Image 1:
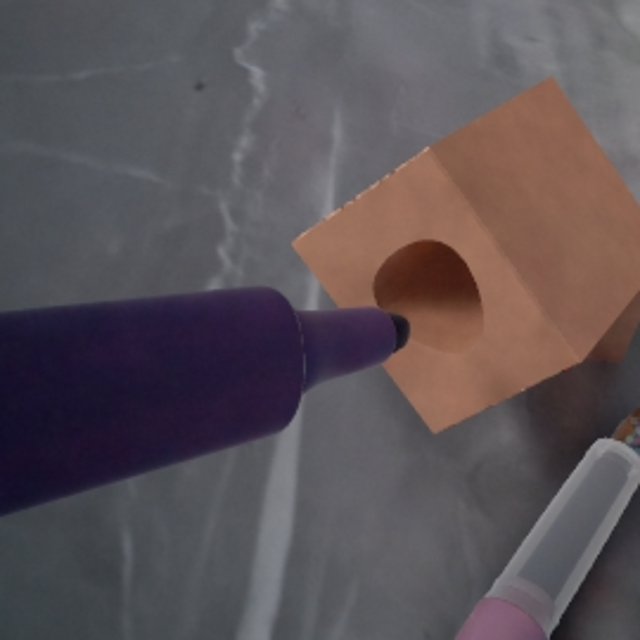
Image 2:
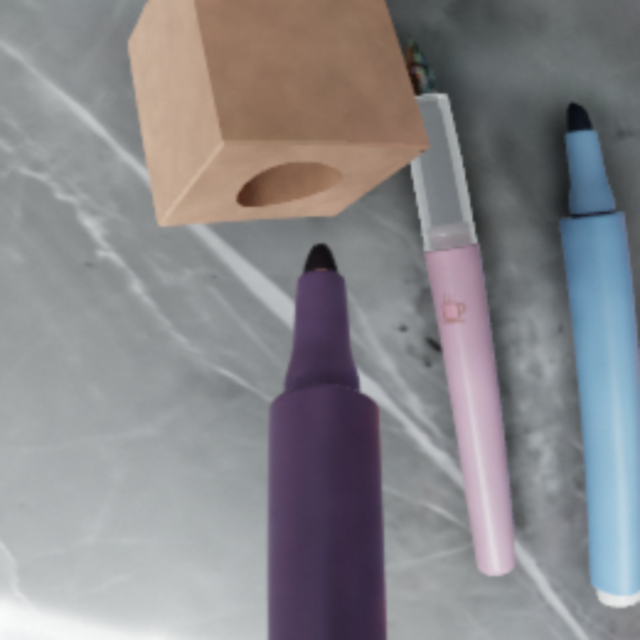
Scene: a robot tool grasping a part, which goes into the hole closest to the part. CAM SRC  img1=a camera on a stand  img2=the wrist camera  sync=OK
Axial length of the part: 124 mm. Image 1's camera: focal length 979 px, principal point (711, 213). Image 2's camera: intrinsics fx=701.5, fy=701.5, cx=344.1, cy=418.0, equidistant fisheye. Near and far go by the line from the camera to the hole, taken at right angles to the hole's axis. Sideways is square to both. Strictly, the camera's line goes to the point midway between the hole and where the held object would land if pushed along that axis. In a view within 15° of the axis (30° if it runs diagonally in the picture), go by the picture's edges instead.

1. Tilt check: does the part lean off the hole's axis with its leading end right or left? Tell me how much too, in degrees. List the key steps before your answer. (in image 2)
Leading end at (321, 241)
50 mm back along its center line: (325, 578)
If it were straight, that would be at (397, 563)
The difference has a component of 69.1 px left
At about 7.18 px/mm, that's 69.1 / 7.18 = 9.6 mm
Its rear end leans asin(9.6 / 50) = 11° that way, so its leading end points right
=> 11 degrees right

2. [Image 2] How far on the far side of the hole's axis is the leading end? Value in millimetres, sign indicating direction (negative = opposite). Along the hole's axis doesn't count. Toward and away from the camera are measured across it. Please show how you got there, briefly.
Image 2: leading end at (321, 241), hole at (288, 185)
Image 1: leading end at (407, 331), hole at (430, 298)
Let g be the gap along the axis, d the offset away from image 2's camera, and s the offset to the right in image 2
s ≈ 2.9 mm
In image 2 it looks 9.6 mm out along the axis: 0.94 g + 0.35 d = 9.6
In image 1 it looks 1.4 mm across the axis (down is positive): 0.43 d + 0.9 s = 1.4
Solving: g = 11.3 mm, d = -2.8 mm
=> -2.8

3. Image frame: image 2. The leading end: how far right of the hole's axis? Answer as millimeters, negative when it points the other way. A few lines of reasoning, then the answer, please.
Leading end at (321, 241), hole at (288, 185)
Gap along the axis ≈ 11.3 mm
Pushed straight in, it lands at (305, 174)
Its miss has a component of 18.4 px right
Scale that way ≈ 6.35 px/mm
Offset = 18.4 / 6.35 = 2.9 mm
=> 2.9

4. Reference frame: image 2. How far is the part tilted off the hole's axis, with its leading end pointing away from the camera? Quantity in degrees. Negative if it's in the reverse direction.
18
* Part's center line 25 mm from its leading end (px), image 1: (260, 361)
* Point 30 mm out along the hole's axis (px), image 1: (287, 416)
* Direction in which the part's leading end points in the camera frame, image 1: [0.32, -0.01, 0.95]
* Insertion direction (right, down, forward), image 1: [0.29, -0.37, 0.88]
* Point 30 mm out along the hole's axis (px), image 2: (331, 366)
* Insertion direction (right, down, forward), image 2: [-0.23, -0.97, 0.01]
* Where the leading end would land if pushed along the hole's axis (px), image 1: (453, 292)
